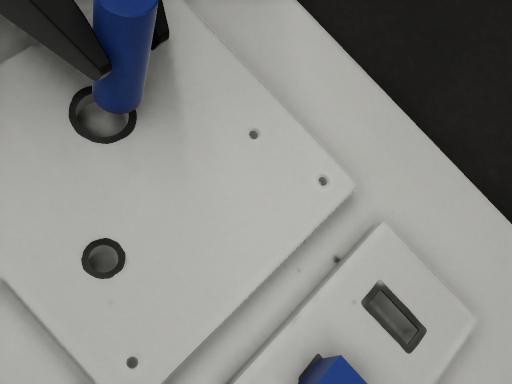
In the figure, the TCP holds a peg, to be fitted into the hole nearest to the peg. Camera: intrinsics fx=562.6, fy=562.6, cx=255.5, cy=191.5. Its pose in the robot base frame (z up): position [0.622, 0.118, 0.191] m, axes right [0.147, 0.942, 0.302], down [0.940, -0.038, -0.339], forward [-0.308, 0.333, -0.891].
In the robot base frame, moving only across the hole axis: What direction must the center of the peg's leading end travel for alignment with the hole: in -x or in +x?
+x
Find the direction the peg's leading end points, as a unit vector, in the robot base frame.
[0.03, 0.03, -1.00]
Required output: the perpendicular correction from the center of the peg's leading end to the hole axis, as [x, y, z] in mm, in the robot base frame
[4.1, -4.6, 0.0]
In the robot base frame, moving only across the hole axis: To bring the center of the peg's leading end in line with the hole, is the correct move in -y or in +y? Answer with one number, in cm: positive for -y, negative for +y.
0.46
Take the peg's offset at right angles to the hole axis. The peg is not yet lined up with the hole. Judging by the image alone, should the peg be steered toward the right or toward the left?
Toward the left
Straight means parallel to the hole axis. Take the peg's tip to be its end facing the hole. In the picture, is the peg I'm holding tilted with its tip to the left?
No
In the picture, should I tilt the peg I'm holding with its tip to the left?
Yes
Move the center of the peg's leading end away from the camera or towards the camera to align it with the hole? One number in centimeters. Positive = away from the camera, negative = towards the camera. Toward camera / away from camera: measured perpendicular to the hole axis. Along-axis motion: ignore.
-0.49
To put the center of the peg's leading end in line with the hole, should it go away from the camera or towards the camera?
towards
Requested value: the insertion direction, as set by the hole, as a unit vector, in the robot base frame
[0.00, 0.00, -1.00]
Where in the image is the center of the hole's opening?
(102, 113)
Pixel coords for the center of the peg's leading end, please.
(117, 93)
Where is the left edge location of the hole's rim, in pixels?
(75, 108)
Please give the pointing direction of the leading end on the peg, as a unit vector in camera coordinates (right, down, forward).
[-0.27, 0.37, 0.89]
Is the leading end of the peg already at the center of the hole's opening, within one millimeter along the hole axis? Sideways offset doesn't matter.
no
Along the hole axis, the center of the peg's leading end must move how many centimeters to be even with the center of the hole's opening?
0.67 cm
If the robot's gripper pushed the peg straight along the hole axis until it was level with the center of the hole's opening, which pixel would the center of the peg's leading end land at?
(116, 102)
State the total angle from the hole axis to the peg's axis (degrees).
3°
